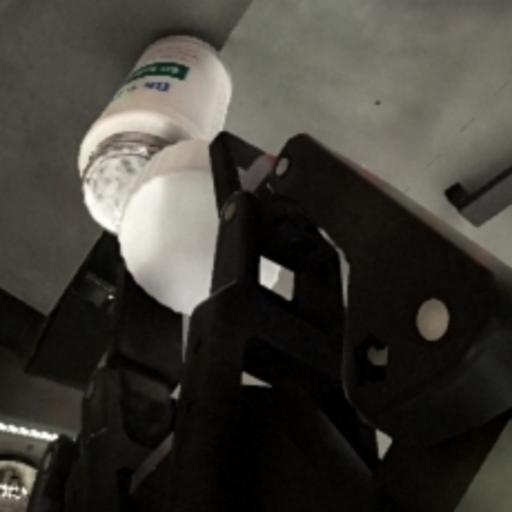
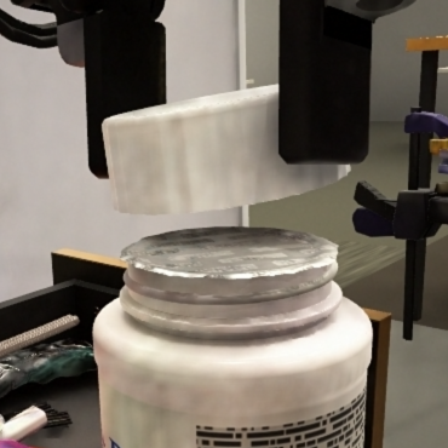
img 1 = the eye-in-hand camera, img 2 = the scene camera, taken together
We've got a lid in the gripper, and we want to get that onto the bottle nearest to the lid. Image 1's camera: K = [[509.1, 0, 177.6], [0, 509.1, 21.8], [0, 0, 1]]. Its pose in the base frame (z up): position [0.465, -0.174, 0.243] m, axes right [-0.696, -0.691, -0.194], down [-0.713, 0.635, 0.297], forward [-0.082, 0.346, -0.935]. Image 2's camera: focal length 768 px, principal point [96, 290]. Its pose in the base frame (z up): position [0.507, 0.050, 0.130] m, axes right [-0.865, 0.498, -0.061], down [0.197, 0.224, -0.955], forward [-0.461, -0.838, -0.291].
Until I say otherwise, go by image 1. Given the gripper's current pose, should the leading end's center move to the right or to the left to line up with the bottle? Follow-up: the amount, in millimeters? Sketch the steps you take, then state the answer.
Leading end at [206, 210], bottle at [133, 196]
Gap along the axis ≈ 6.4 mm
Pushed straight on, it lands at [209, 198]
Its miss has a component of 72.5 px to the right
Scale that way ≈ 2.86 px/mm
Offset = 72.5 / 2.86 = 25.3 mm
Answer: 25.3 mm left
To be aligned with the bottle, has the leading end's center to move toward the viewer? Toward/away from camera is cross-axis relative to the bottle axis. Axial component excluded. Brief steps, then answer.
Image 1: leading end at [206, 210], bottle at [133, 196]
Image 2: leading end at [228, 187], bottle at [228, 246]
Let g be the gap along the axis, d the offset away from image 1's camera, and s the offset to the right in image 1
s ≈ 25.3 mm
In image 1 it looks -5.6 mm out along the axis: 0.64 g + 0.77 d - 0.08 s = -5.6
In image 2 it looks 12.9 mm out along the axis: 0.97 g - 0.09 d + 0.23 s = 12.9
Solving: g = 6.4 mm, d = -9.9 mm
Answer: No
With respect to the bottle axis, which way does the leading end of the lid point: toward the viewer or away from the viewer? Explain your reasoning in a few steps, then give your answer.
Leading end at [206, 210]
10 mm back along its center line: [202, 227]
If it were straight, that would be at [202, 231]
The difference has a component of 3.1 px toward the viewer
At about 2.58 px/mm, that's 3.1 / 2.58 = 1.2 mm
Its back end leans asin(1.2 / 10) = 7° that way, so its leading end points away from the viewer
Answer: Away
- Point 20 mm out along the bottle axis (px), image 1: [116, 234]
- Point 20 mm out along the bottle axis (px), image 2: [226, 139]
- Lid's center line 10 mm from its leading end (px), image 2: [221, 142]
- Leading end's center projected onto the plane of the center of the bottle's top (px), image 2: [228, 216]
